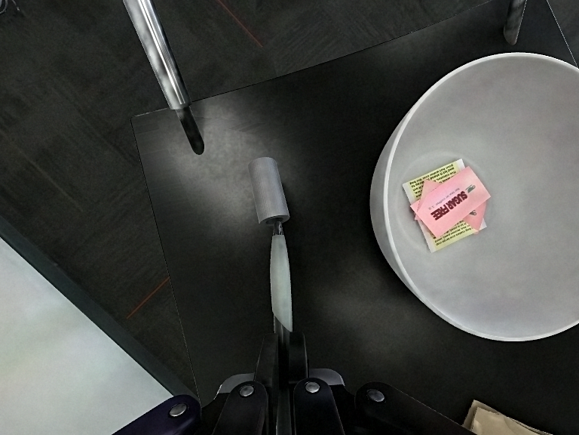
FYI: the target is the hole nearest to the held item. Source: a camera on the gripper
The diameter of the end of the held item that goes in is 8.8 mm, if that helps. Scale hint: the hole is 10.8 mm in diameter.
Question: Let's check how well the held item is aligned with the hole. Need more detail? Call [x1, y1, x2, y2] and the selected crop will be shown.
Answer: [220, 190, 320, 290]
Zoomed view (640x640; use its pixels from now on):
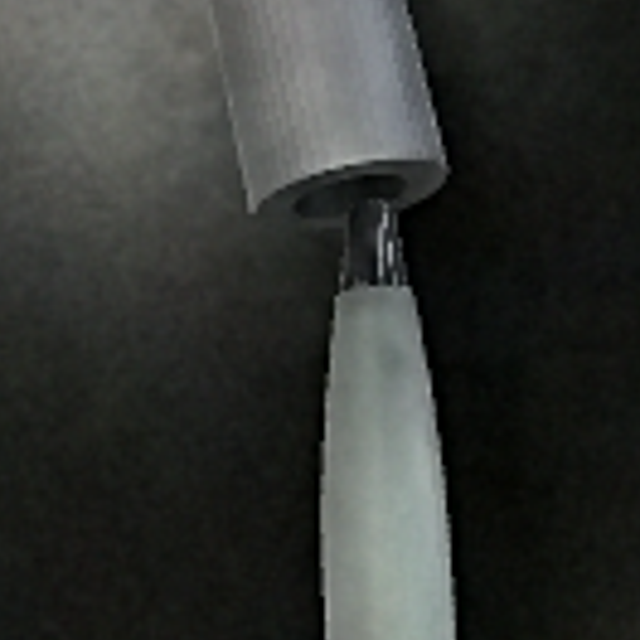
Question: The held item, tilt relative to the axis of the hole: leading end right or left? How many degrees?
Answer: Right, 10°
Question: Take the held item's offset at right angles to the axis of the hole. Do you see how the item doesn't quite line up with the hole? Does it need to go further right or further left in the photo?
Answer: It needs to go further left.
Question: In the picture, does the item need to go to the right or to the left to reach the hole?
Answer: It needs to go to the left.
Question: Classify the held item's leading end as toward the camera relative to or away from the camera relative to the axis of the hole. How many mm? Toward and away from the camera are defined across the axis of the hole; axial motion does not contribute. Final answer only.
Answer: Toward, 0.2 mm
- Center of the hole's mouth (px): (351, 196)
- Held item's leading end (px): (370, 204)
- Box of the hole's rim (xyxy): [292, 174, 409, 217]
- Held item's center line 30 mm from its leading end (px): (386, 544)
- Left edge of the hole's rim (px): (292, 209)
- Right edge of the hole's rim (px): (409, 182)
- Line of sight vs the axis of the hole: 73°
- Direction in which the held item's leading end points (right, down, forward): [-0.06, -0.95, 0.30]
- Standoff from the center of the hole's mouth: 1.3 mm
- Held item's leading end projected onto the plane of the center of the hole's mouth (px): (367, 192)
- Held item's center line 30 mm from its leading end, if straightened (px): (447, 534)
